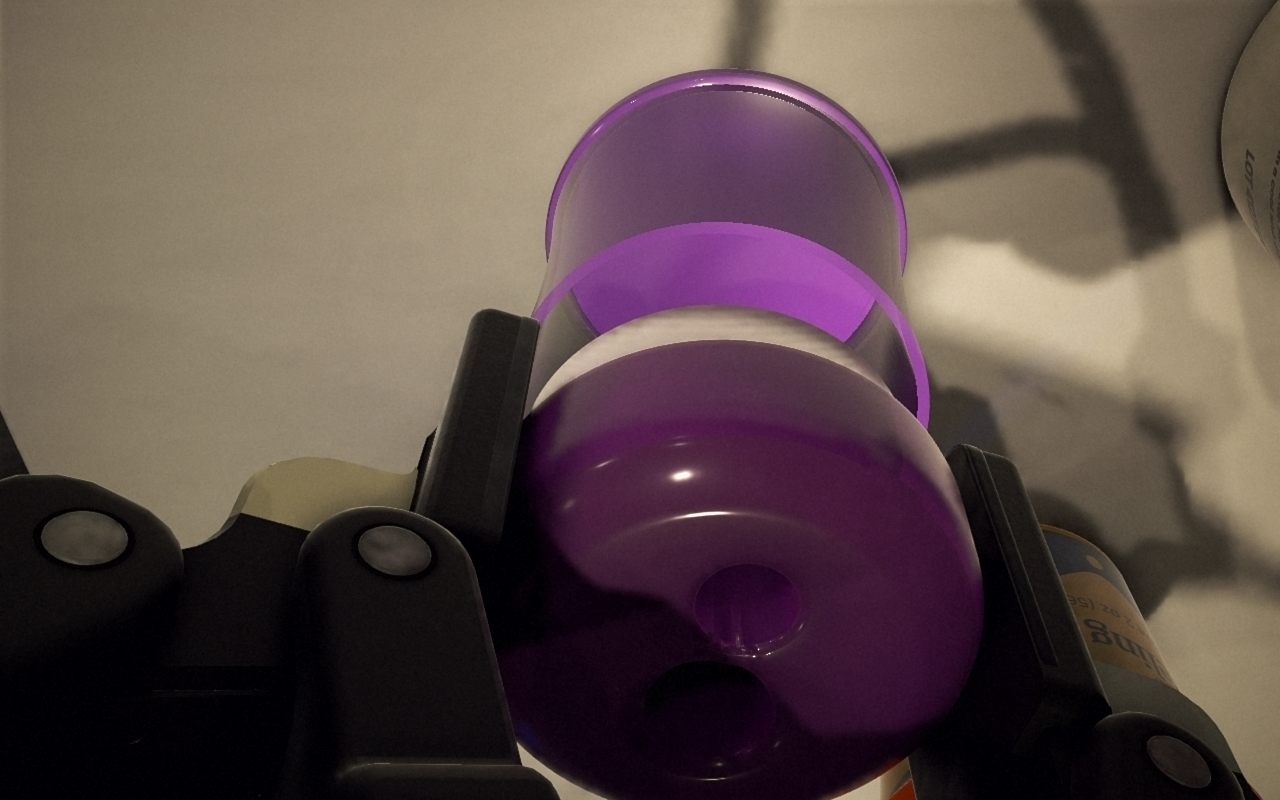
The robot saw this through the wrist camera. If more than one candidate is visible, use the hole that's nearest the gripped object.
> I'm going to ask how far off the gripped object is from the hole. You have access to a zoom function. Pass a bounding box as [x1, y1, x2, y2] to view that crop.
[400, 40, 1080, 720]
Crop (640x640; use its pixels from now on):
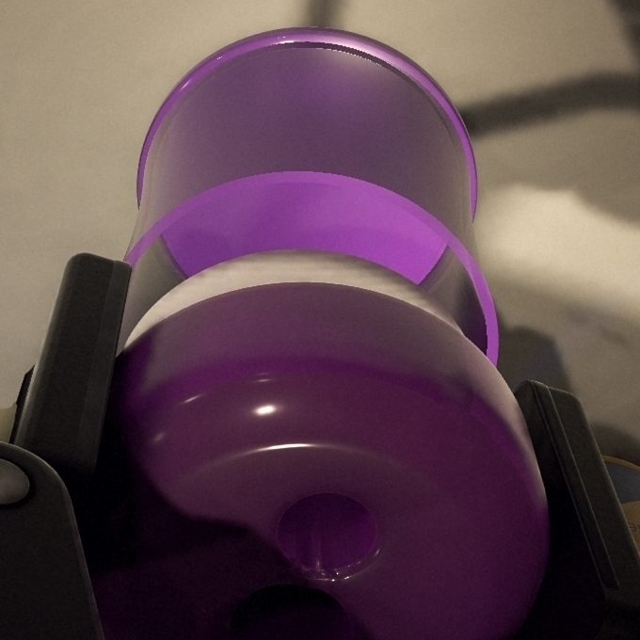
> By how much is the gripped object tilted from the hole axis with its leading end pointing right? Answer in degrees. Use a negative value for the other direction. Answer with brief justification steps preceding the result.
Leading end at [295, 412]
20 mm back along its center line: [300, 534]
If it were straight, that would be at [289, 534]
The difference has a component of 11.2 px right
At about 10.62 px/mm, that's 11.2 / 10.62 = 1.1 mm
Its tail end leans asin(1.1 / 20) = 3° that way, so its leading end points left
Answer: -3
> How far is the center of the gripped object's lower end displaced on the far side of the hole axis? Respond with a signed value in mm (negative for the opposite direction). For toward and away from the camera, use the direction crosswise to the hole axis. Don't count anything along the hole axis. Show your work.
Leading end at [295, 412], hole at [298, 352]
Gap along the axis ≈ 6.4 mm
Pushed straight in, it lands at [296, 380]
Its miss has a component of 27.9 px to the far side
Scale that way ≈ 7.56 px/mm
Offset = 27.9 / 7.56 = 3.7 mm
Answer: 3.7
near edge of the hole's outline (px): [306, 181]
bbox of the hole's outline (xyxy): [114, 181, 487, 498]
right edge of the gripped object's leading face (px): [480, 416]
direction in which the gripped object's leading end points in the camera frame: [0.02, -0.52, 0.85]
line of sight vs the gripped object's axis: 35 degrees
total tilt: 3 degrees
